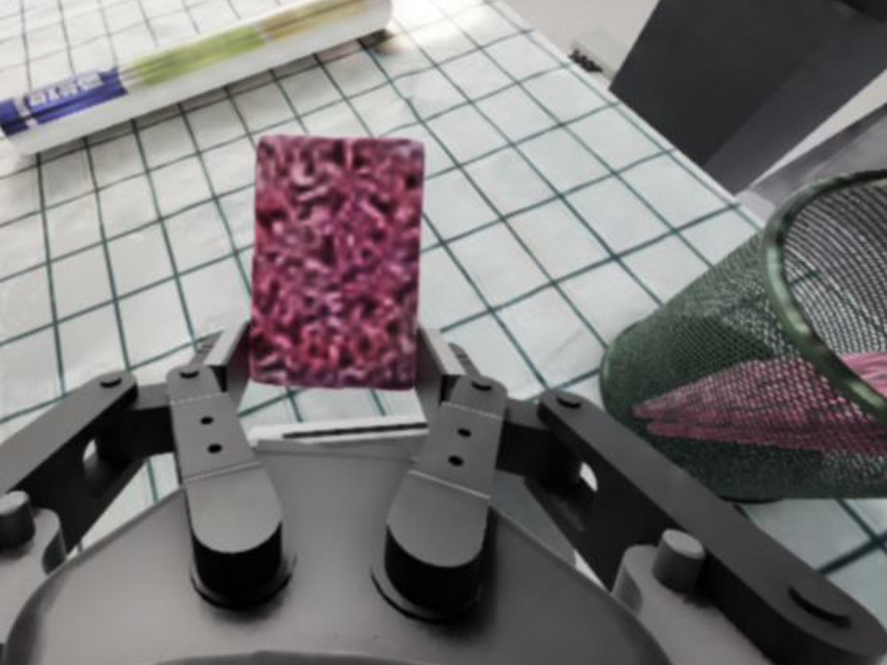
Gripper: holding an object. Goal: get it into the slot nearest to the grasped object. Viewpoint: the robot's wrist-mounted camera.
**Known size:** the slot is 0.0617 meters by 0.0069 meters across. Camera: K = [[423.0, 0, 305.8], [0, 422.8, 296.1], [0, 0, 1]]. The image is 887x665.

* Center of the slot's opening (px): (364, 430)
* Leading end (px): (331, 388)
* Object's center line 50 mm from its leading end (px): (335, 250)
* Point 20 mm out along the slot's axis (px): (358, 375)
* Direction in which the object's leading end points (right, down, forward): [-0.03, 1.00, 0.00]
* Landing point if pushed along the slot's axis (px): (336, 434)
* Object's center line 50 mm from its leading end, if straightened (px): (317, 250)

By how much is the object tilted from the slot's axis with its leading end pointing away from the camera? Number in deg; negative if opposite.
-1

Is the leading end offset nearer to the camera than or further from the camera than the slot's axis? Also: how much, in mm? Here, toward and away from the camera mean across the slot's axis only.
Nearer, 1.9 mm

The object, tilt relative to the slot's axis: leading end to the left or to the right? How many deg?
Left, 7°

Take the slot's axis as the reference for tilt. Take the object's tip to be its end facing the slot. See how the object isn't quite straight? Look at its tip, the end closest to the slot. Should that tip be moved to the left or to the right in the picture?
Right
